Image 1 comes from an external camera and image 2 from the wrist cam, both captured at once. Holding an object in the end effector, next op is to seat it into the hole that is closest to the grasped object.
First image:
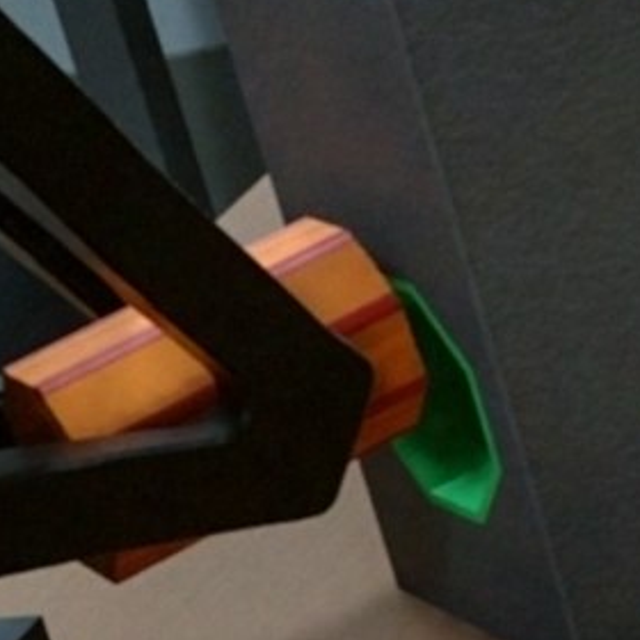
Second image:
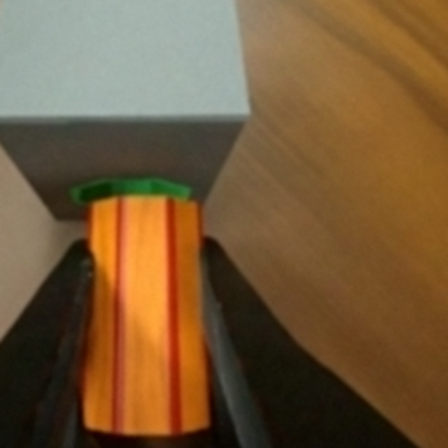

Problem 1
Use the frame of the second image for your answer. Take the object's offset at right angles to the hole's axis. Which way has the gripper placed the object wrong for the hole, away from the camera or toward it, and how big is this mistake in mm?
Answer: Toward the camera, 11 mm.

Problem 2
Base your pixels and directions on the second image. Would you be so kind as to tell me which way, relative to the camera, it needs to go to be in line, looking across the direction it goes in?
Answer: Away from the camera

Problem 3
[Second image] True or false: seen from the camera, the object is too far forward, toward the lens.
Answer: True

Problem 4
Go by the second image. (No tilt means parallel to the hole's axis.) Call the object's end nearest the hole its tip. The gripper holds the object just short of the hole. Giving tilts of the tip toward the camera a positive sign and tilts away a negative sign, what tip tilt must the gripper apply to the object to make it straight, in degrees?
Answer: -2°

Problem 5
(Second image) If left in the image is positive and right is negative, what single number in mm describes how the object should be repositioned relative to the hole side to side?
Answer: +3 mm

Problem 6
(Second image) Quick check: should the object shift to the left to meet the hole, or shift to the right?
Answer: It should shift to the left.

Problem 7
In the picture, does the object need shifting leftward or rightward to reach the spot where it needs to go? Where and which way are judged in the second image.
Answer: It needs shifting leftward.
